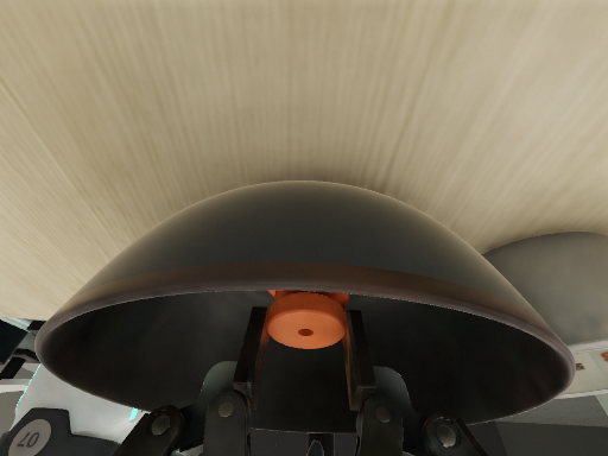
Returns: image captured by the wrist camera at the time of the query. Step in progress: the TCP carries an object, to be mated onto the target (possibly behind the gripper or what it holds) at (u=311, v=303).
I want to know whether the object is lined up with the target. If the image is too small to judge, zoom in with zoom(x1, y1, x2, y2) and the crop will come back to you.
zoom(250, 220, 400, 370)
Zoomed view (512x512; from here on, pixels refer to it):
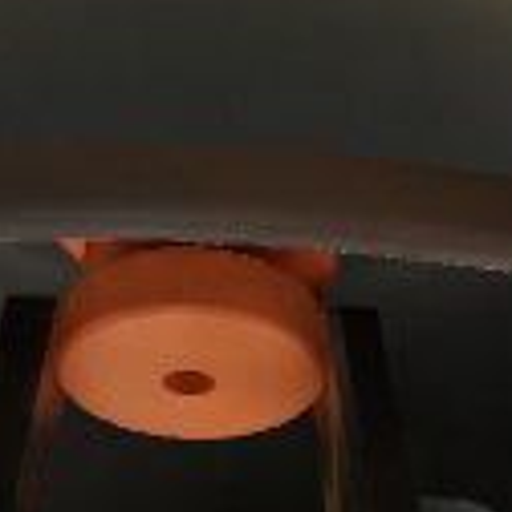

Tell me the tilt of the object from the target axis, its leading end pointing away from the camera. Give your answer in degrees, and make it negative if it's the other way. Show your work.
If it were straight, the object would be seen about 64° from end-on
It's seen about 60° from end-on
Its tail end leans 64 - 60 = 4° nearer to the camera, so its leading end points further from the camera
So: 4

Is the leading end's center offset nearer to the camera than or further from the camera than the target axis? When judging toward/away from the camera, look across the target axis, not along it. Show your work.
Leading end at [191, 316], target at [208, 284]
Gap along the axis ≈ 3.6 mm
Pushed straight on, it lands at [192, 292]
Its miss has a component of 8.9 px further from the camera
Scale that way ≈ 3.29 px/mm
Offset = 8.9 / 3.29 = 2.7 mm
So: Further

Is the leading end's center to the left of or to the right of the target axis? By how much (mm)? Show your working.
Leading end at [191, 316], target at [208, 284]
Gap along the axis ≈ 3.6 mm
Pushed straight on, it lands at [192, 292]
Its miss has a component of 15.7 px to the left
Scale that way ≈ 6.84 px/mm
Offset = 15.7 / 6.84 = 2.3 mm
So: 2.3 mm left
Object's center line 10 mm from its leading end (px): [189, 382]
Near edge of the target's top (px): [211, 216]
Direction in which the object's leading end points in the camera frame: [0.04, -0.67, 0.74]
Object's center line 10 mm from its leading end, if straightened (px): [189, 384]
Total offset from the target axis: 3.5 mm
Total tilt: 4°
